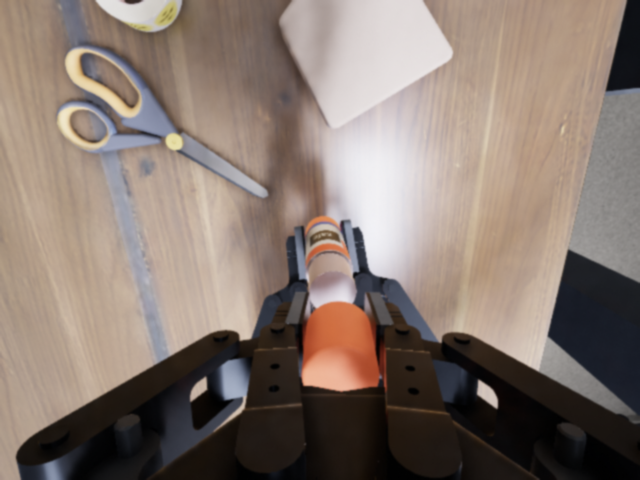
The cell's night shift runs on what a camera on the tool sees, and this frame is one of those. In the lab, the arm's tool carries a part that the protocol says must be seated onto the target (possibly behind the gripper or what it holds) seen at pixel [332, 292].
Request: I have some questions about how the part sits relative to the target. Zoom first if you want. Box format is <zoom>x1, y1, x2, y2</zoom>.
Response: <zoom>240, 250, 400, 410</zoom>
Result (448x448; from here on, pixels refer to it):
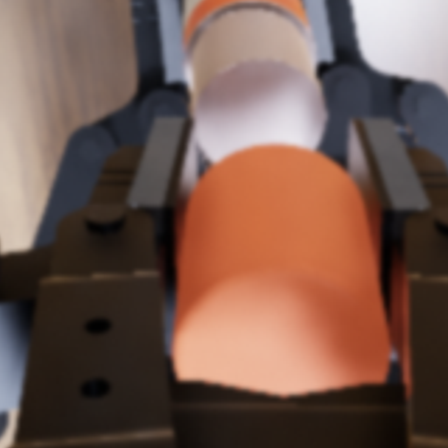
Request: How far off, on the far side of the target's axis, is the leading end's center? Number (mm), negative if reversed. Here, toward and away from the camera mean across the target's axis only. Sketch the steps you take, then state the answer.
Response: Leading end at (275,222), target at (259,120)
Gap along the axis ≈ 27.8 mm
Pushed straight on, it lands at (260,131)
Its miss has a component of 10.9 px away from the camera
Scale that way ≈ 4.96 px/mm
Offset = 10.9 / 4.96 = 2.2 mm
Answer: 2.2
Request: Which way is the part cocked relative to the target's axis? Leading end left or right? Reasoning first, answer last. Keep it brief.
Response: Leading end at (275,222)
20 mm back along its center line: (279,312)
If it were straight, that would be at (289,313)
The difference has a component of 10.3 px left
At about 7.71 px/mm, that's 10.3 / 7.71 = 1.3 mm
Its tail end leans asin(1.3 / 20) = 4° that way, so its leading end points right
Answer: Right
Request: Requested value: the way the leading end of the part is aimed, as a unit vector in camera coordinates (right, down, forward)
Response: [0.03, -0.32, 0.95]
